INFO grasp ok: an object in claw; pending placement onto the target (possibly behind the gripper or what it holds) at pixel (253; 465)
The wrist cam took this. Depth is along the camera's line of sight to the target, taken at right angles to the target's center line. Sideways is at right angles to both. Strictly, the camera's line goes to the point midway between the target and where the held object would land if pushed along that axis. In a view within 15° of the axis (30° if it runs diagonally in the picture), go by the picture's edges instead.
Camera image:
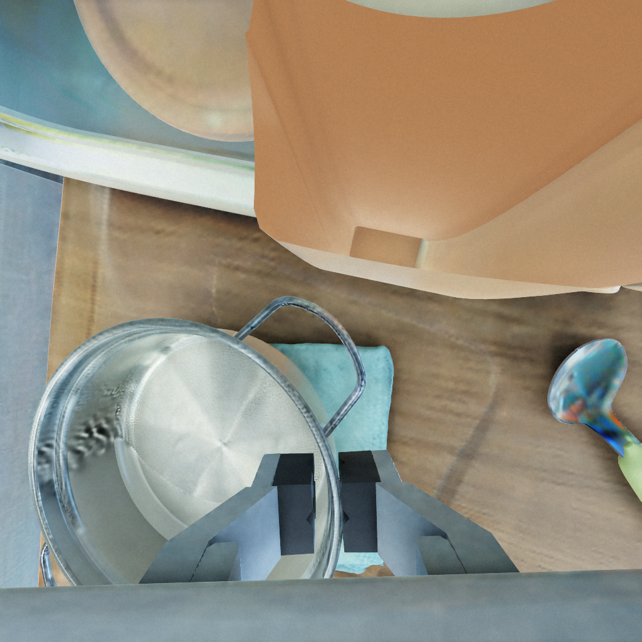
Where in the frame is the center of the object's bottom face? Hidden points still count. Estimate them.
x=223, y=442
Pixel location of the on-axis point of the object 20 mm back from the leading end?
x=190, y=473
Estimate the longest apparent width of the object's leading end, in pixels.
223
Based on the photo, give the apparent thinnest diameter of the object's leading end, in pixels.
194
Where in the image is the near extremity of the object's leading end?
x=279, y=352
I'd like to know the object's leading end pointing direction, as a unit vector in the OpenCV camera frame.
[0.19, -0.06, 0.98]
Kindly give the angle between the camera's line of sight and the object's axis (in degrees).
39
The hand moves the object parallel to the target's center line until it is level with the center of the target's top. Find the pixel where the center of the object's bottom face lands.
x=232, y=430
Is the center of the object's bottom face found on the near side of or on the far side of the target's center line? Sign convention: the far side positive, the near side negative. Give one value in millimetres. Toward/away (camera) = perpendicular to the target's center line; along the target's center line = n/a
-8.6
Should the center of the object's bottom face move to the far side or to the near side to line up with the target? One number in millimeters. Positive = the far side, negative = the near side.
8.6
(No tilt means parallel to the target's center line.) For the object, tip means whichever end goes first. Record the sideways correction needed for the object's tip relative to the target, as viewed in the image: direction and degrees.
Left, 7°
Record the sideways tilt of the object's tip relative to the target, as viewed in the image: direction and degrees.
Right, 7°
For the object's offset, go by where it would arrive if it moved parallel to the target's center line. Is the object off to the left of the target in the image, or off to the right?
It's off to the left.
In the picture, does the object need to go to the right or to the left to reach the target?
It needs to go to the right.
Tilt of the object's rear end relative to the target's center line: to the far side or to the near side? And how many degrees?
1° to the near side
